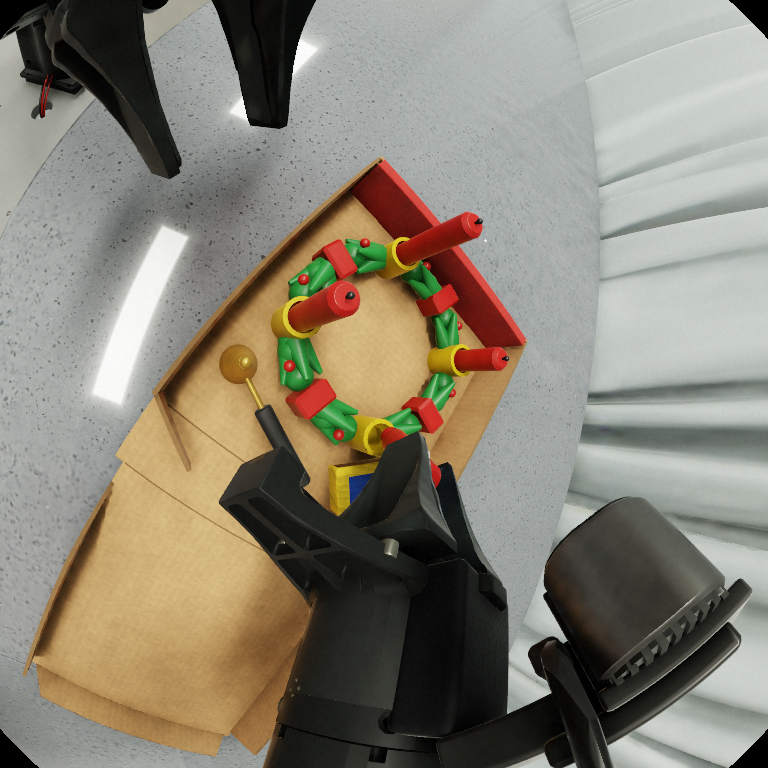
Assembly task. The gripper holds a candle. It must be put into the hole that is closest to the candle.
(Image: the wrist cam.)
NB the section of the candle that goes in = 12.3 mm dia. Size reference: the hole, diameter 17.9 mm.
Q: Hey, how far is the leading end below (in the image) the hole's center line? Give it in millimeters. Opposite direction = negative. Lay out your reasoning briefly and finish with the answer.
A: Leading end at (389, 435), hole at (380, 438)
Gap along the axis ≈ 5.3 mm
Pushed straight in, it lands at (384, 434)
Its miss has a component of 4.7 px up in the image
Scale that way ≈ 1.59 px/mm
Offset = 4.7 / 1.59 = 3.0 mm
Answer: -3.0
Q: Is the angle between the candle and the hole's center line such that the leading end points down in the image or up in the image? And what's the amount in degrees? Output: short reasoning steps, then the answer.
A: Leading end at (389, 435)
10 mm back along its center line: (394, 441)
If it were straight, that would be at (398, 437)
The difference has a component of 4.7 px down in the image
At about 1.68 px/mm, that's 4.7 / 1.68 = 2.8 mm
Its back end leans asin(2.8 / 10) = 16° that way, so its leading end points up in the image
Answer: 16° up
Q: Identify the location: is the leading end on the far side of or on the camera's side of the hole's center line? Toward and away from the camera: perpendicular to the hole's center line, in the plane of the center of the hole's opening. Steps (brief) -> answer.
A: Leading end at (389, 435), hole at (380, 438)
Gap along the axis ≈ 5.3 mm
Pushed straight in, it lands at (384, 434)
Its miss has a component of 3.4 px away from the camera
Scale that way ≈ 1.33 px/mm
Offset = 3.4 / 1.33 = 2.6 mm
Answer: Far side
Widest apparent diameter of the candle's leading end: 20 px
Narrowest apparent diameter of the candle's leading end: 17 px
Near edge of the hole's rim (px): (368, 434)
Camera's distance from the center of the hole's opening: 22.3 cm
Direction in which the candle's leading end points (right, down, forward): [-0.28, -0.23, 0.93]
